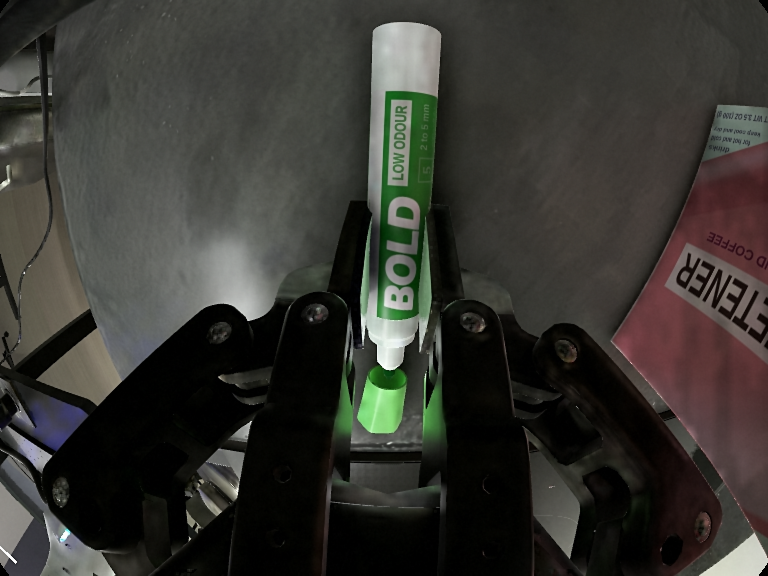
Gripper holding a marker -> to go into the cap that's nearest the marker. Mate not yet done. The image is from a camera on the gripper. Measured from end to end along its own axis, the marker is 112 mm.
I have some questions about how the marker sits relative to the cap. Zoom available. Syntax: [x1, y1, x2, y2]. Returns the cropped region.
[320, 310, 440, 430]
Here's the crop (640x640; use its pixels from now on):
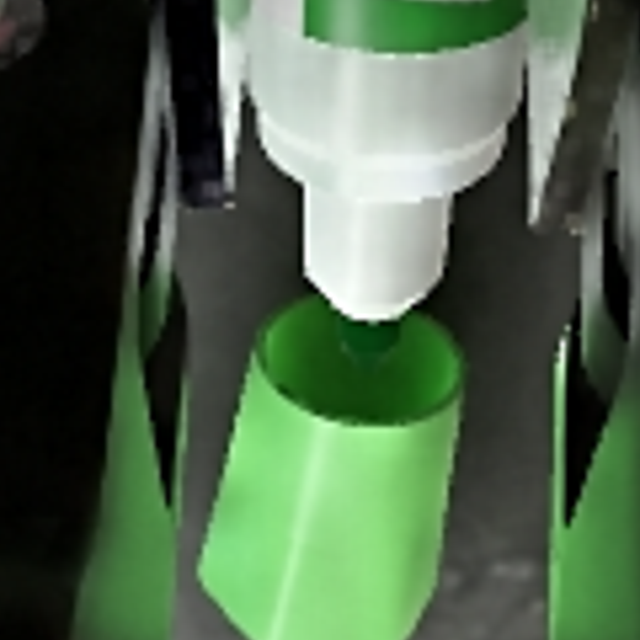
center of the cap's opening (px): [361, 356]
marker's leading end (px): [366, 365]
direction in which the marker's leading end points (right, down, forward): [-0.04, 0.91, 0.42]
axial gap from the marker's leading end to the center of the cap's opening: 2.1 mm
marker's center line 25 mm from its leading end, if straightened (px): [426, 53]
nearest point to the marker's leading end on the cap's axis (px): [365, 333]
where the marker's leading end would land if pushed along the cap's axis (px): [362, 388]

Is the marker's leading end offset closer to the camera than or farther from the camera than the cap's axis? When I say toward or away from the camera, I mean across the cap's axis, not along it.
closer

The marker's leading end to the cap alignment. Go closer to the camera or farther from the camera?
farther

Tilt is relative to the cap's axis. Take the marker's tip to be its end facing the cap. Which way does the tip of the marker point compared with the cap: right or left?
Right

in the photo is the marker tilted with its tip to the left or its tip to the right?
right

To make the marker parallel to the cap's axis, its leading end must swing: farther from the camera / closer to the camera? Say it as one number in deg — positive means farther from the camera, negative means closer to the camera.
-1.3

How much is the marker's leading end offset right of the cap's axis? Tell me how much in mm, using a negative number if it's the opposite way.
0.5
